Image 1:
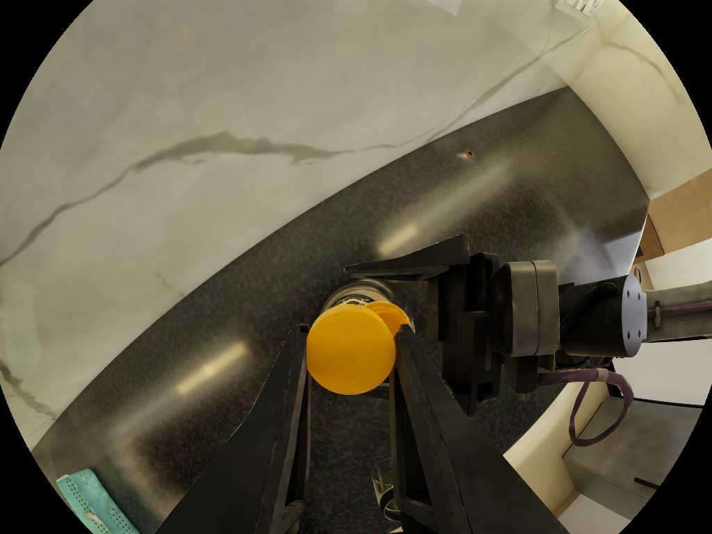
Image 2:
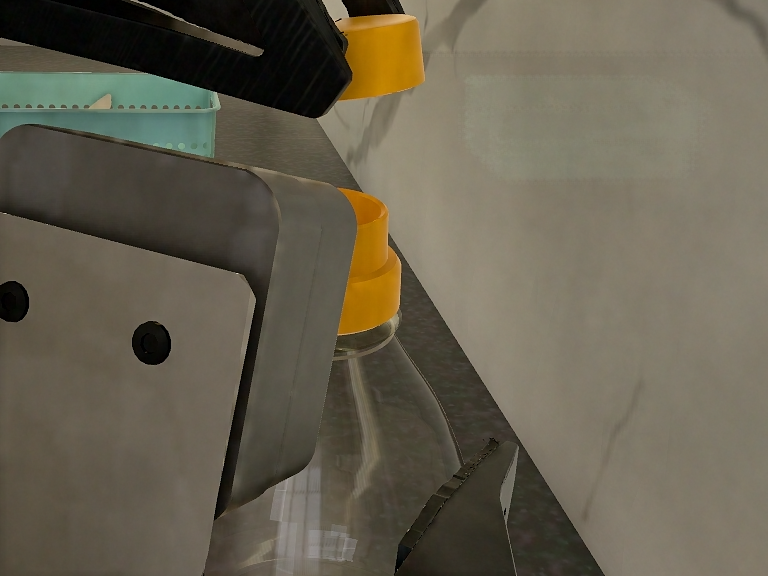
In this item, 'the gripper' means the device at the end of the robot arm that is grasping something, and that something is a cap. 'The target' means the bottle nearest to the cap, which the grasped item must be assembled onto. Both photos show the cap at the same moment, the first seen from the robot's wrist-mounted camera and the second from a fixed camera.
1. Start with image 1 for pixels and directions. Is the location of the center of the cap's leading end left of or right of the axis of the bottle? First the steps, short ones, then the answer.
Leading end at (349, 344), bottle at (384, 335)
Gap along the axis ≈ 19.9 mm
Pushed straight on, it lands at (347, 340)
Its miss has a component of 36.6 px left
Scale that way ≈ 2.31 px/mm
Offset = 36.6 / 2.31 = 15.8 mm
So: left
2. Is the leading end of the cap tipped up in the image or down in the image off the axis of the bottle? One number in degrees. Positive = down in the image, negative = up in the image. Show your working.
Leading end at (349, 344)
10 mm back along its center line: (350, 352)
If it were straight, that would be at (350, 347)
The difference has a component of 5.7 px down in the image
At about 3.11 px/mm, that's 5.7 / 3.11 = 1.8 mm
Its rear end leans asin(1.8 / 10) = 10° that way, so its leading end points up in the image
So: -10
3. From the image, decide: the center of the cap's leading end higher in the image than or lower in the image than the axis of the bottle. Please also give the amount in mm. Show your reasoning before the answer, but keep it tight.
Leading end at (349, 344), bottle at (384, 335)
Gap along the axis ≈ 19.9 mm
Pushed straight on, it lands at (347, 340)
Its miss has a component of 4.6 px down in the image
Scale that way ≈ 2.29 px/mm
Offset = 4.6 / 2.29 = 2.0 mm
So: 2.0 mm lower
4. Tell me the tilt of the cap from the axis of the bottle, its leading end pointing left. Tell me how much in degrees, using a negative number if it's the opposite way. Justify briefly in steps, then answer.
Leading end at (349, 344)
10 mm back along its center line: (350, 352)
If it were straight, that would be at (350, 347)
The difference has a component of 0.0 px right
At about 3.18 px/mm, that's 0.0 / 3.18 = 0.0 mm
Its rear end leans asin(0.0 / 10) = 0° that way
So: 0
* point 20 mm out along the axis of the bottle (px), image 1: (393, 338)
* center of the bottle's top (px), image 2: (325, 206)
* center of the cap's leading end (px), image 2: (353, 88)
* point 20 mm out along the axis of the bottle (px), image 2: (329, 105)
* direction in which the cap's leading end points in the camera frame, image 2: [0.11, 0.93, 0.35]
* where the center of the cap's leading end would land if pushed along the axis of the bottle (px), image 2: (349, 182)
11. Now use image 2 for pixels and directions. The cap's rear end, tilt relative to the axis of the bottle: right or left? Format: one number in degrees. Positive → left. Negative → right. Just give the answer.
+10
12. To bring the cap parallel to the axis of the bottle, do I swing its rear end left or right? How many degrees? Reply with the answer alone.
10 deg right
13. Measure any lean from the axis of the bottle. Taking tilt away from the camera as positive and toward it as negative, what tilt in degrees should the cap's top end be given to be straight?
-4°
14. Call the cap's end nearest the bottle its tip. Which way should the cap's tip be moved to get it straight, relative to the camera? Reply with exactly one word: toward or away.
away
